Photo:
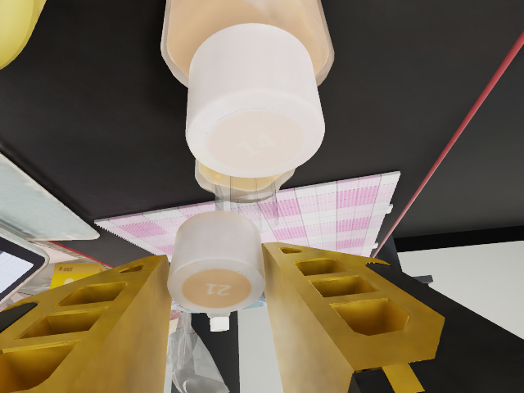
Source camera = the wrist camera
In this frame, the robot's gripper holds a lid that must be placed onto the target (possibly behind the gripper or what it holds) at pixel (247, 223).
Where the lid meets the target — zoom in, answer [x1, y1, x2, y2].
[90, 160, 300, 370]
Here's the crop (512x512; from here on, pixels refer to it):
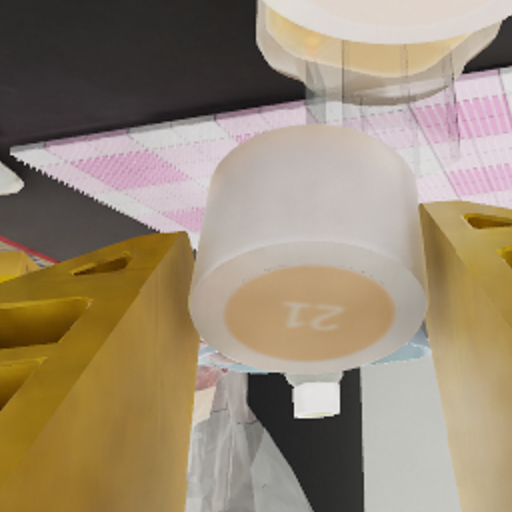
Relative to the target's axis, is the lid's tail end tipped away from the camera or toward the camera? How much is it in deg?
22.5° toward
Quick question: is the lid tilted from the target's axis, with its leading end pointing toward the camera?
no
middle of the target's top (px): (385, 155)
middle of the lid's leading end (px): (314, 197)
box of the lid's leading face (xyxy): [208, 122, 417, 260]
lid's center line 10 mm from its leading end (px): (312, 256)
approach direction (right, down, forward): [-0.07, -0.89, 0.46]
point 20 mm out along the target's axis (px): (392, 296)
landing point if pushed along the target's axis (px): (314, 155)
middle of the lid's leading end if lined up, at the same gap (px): (387, 196)
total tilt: 22.5°
